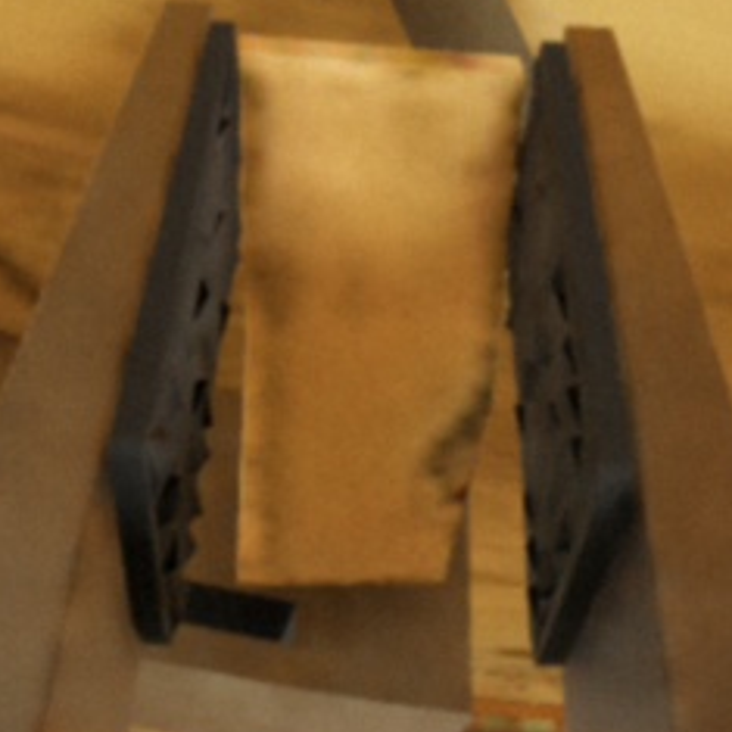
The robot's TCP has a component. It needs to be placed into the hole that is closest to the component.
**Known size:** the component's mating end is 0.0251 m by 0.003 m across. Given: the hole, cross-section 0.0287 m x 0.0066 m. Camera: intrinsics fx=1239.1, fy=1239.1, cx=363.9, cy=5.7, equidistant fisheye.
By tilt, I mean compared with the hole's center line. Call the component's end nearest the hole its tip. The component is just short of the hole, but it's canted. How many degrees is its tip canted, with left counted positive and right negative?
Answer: -11°
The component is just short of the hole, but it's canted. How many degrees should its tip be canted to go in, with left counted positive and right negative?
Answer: +11°
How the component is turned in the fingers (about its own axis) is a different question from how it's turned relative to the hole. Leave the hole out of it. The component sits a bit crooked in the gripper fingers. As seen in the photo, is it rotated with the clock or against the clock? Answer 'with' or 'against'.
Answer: against
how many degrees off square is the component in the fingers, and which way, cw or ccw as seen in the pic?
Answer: 7° ccw
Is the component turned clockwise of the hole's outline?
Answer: No.
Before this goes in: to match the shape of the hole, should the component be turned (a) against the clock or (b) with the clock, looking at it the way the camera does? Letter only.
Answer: b
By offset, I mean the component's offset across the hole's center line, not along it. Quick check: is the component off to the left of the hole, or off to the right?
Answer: It's off to the right.
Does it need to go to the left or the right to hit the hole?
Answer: left
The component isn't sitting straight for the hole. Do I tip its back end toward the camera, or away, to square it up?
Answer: Away
